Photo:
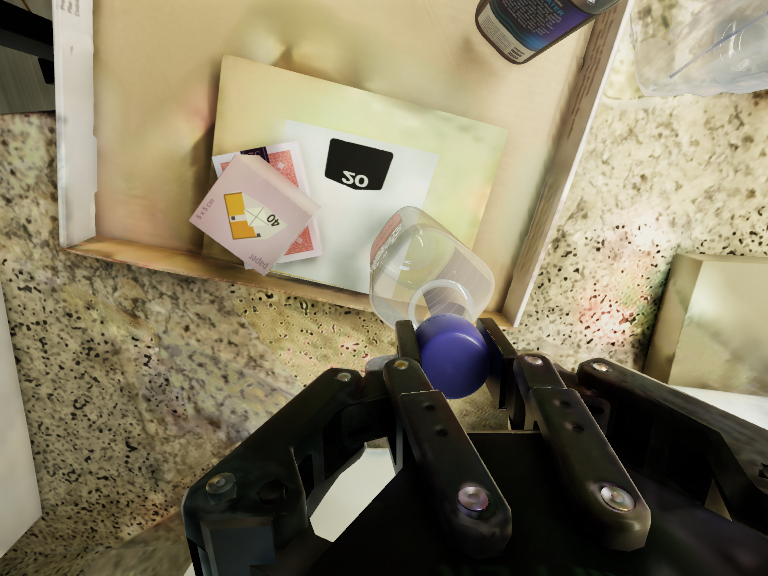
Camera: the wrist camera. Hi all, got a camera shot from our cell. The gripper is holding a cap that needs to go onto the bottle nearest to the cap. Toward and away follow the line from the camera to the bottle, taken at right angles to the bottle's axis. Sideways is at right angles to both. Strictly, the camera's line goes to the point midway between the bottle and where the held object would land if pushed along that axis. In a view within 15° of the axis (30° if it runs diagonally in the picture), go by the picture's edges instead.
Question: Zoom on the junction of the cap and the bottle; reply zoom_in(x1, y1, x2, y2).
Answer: zoom_in(410, 300, 530, 420)
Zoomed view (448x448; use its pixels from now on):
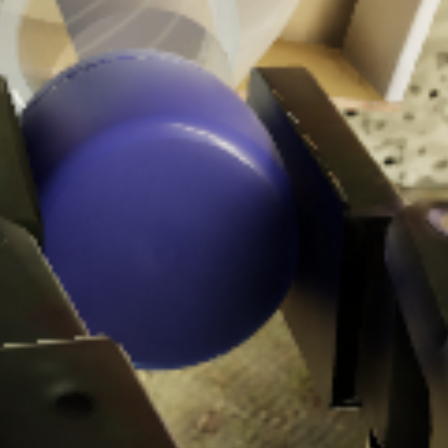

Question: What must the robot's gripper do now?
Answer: Swing the cap's rear end 2 deg further from the camera, pivoting on its leading end. Move the cap 0.005 m to the right and 0.002 m nearer to the camera. Then slide it straight on.
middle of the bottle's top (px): (141, 97)
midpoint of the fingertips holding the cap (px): (125, 145)
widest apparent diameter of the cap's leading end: 255 px
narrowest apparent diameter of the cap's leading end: 231 px
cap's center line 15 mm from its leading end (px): (152, 223)
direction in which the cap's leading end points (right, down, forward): [-0.01, -0.27, 0.96]
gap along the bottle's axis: 0.011 m
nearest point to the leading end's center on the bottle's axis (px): (159, 136)
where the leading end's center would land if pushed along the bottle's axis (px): (112, 124)
